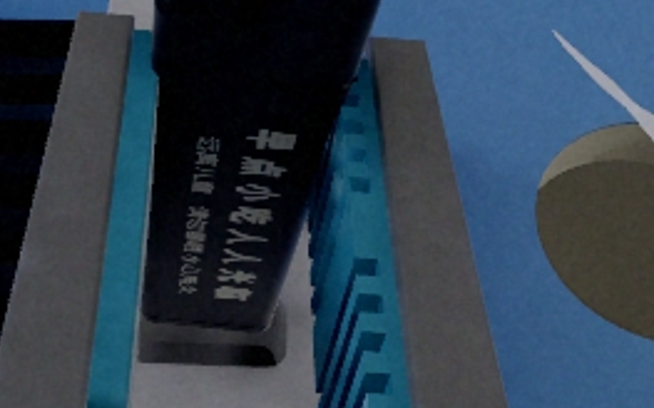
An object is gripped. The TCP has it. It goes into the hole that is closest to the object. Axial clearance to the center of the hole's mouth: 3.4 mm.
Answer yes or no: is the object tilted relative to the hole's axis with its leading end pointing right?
no
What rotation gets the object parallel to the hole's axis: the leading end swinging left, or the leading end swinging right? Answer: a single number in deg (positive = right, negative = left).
4
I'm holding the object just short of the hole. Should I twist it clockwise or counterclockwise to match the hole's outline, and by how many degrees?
Counterclockwise, 2 degrees.
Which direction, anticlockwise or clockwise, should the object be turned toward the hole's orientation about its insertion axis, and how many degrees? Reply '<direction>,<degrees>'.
anticlockwise,2
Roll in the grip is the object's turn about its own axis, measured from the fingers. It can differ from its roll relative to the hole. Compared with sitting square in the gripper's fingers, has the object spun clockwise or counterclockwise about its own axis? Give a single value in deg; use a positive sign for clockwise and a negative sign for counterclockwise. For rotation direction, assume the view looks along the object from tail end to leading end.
1
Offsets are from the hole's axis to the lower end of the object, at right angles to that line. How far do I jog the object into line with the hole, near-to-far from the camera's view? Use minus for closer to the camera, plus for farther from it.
-2.1 mm
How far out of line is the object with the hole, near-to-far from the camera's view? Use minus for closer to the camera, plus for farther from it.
+2.1 mm
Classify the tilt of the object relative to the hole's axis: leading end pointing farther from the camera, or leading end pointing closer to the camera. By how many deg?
farther, 1°
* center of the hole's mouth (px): [206, 318]
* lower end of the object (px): [205, 297]
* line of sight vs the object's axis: 25°
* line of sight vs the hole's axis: 25°
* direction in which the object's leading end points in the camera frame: [-0.05, 0.44, 0.89]
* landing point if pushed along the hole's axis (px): [205, 306]
